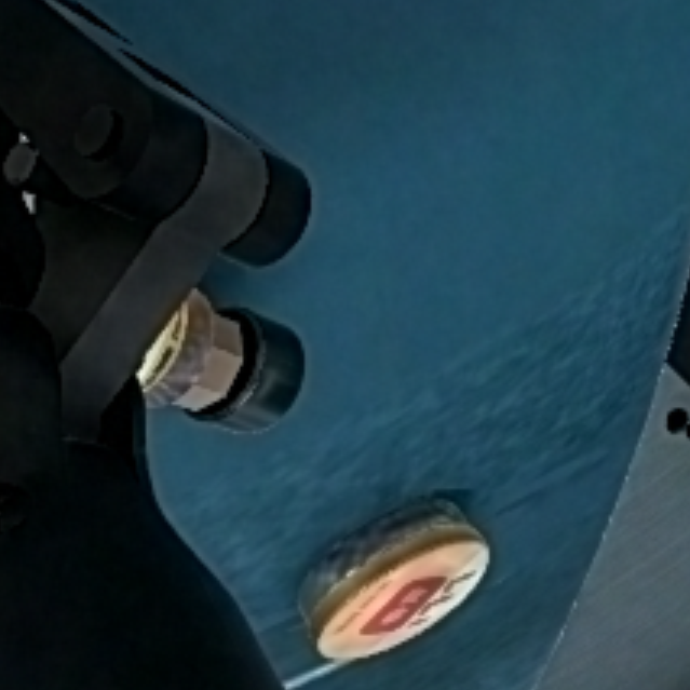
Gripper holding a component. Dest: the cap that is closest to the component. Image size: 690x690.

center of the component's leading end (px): (206, 361)
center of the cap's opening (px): (215, 362)
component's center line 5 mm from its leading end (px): (191, 356)
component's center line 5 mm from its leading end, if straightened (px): (191, 356)
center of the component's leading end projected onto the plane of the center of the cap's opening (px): (219, 366)
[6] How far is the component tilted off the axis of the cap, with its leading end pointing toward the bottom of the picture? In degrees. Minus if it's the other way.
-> 0
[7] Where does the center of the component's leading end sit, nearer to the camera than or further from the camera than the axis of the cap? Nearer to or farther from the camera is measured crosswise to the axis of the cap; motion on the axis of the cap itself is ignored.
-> nearer
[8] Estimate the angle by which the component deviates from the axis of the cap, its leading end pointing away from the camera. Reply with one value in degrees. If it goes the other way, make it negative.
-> 0
